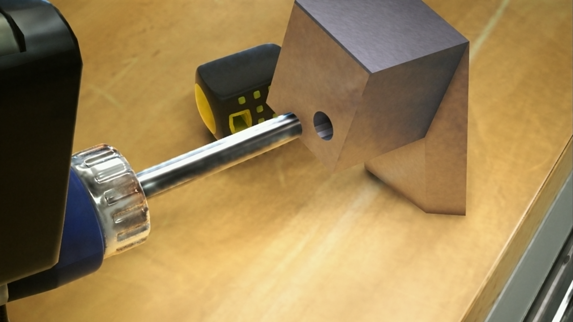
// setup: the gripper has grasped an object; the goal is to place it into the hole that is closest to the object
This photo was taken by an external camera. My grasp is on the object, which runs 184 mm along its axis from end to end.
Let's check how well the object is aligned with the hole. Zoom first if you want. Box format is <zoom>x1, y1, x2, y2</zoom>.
<zoom>180, 40, 330, 190</zoom>
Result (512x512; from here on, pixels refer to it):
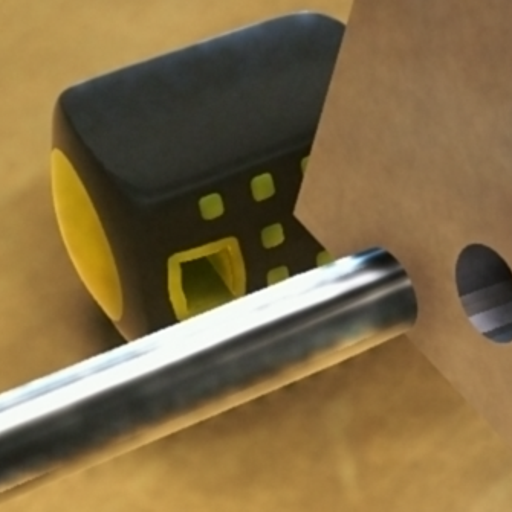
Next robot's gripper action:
Swing the object's rear end 3.8° toward the camera, pivoting on its leading end. Shift the object 3.3 mm down in the image and 1.8 mm toward the camera. Then slide it straight in.
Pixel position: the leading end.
(389, 289)
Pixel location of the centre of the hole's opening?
(489, 293)
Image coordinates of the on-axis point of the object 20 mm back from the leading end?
(201, 363)
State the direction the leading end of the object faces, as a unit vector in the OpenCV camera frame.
[0.80, -0.33, 0.50]
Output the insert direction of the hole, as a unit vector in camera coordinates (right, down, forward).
[0.78, -0.29, 0.56]
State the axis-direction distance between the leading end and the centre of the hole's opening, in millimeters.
8.8
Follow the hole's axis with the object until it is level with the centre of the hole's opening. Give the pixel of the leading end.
(465, 262)
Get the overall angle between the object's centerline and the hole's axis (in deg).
4.2
